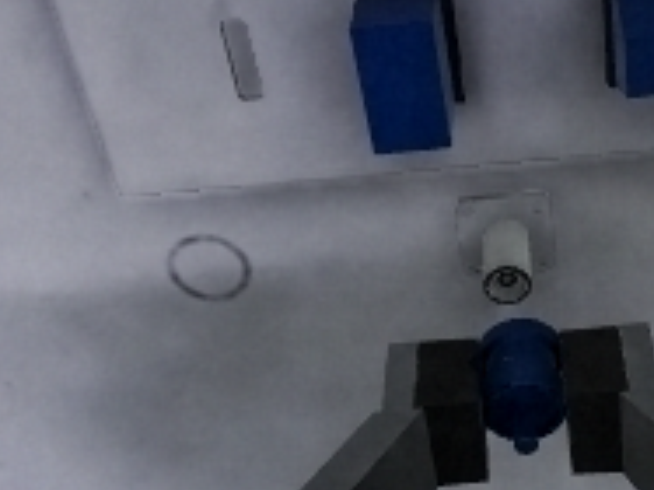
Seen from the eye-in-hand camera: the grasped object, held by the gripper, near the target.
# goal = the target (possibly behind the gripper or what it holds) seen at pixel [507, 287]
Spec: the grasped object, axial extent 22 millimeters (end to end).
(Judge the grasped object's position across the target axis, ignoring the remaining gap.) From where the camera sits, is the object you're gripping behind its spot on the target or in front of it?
Behind
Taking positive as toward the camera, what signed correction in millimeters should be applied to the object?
+4 mm
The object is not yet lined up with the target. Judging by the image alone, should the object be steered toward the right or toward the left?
Toward the left
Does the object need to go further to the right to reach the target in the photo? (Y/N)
N
